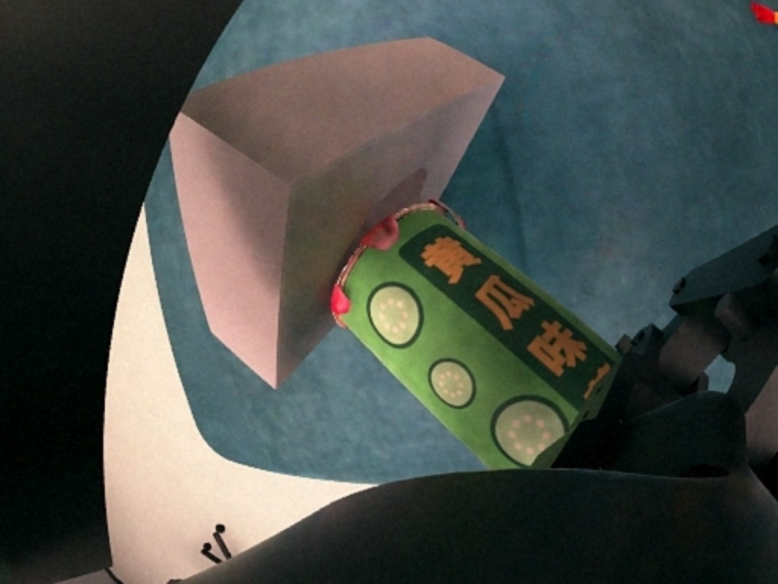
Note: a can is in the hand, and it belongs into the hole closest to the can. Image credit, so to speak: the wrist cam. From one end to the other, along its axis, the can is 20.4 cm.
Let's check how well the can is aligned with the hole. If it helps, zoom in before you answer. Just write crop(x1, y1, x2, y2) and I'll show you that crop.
crop(210, 10, 670, 470)
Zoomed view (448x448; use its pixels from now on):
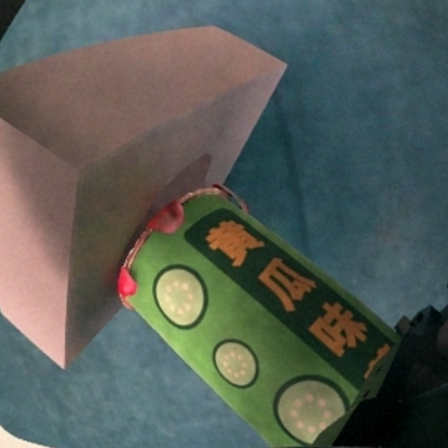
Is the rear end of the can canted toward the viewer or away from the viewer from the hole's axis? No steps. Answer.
Toward
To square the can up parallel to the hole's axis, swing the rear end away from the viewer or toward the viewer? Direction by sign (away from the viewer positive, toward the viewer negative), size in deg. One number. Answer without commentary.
20
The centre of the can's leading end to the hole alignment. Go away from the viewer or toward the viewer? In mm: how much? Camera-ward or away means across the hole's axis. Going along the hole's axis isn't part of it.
Hard to tell from this view: somewhere between 14.0 mm toward and 0.0 mm. I'd look again from closer, or from another side.
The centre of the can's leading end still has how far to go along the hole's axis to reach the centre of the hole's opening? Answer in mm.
12.9 mm
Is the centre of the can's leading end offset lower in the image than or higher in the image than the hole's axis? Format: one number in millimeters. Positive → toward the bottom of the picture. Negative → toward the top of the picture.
7.2
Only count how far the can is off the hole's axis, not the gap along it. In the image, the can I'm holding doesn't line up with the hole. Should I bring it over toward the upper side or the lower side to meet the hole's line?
upper
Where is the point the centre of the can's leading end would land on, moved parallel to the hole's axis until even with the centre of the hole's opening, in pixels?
(157, 234)
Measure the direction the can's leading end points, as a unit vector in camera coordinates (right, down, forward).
[-0.66, -0.61, 0.43]
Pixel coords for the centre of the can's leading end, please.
(180, 250)
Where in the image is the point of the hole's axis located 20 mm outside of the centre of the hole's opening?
(201, 246)
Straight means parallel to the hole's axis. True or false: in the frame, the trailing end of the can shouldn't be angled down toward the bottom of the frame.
True
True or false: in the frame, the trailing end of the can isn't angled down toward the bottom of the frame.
False
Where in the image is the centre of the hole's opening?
(165, 220)
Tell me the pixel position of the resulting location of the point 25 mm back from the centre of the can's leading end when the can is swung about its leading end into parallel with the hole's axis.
(224, 283)
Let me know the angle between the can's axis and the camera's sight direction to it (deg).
62
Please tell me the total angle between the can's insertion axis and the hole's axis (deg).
21
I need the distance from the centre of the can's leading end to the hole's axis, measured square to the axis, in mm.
7.6
